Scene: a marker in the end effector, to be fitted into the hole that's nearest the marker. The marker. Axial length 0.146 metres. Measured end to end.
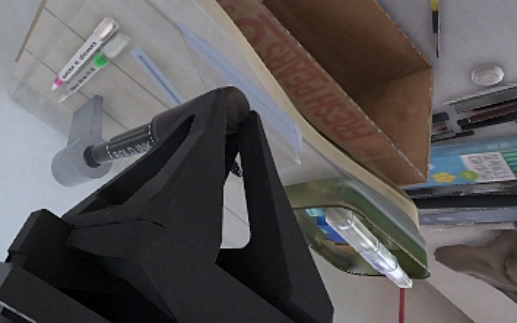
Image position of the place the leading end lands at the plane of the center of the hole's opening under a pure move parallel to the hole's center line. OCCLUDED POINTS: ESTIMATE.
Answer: x=90, y=157
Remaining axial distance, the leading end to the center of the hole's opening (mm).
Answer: Hard to tell at this size: roughly 0 to 27 mm. A closer look would help.
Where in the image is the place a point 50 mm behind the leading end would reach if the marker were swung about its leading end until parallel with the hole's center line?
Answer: x=131, y=138
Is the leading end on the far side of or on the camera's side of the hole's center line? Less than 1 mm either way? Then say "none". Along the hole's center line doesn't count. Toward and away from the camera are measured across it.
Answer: Camera's side
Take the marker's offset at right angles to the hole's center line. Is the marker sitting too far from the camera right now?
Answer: No
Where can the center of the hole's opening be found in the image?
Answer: x=93, y=156
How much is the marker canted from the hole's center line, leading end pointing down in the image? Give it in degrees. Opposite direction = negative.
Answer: -2
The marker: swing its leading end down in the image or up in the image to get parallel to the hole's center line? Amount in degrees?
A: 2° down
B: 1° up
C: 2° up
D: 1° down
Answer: A
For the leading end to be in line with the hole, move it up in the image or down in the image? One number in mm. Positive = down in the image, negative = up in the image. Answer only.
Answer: -0.1
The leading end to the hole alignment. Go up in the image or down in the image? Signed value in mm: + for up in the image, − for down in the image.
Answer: 0.1
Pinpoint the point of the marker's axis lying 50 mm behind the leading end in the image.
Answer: x=128, y=143
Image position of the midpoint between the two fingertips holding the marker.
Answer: x=227, y=106
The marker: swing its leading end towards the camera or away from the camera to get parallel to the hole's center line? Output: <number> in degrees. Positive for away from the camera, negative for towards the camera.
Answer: -4
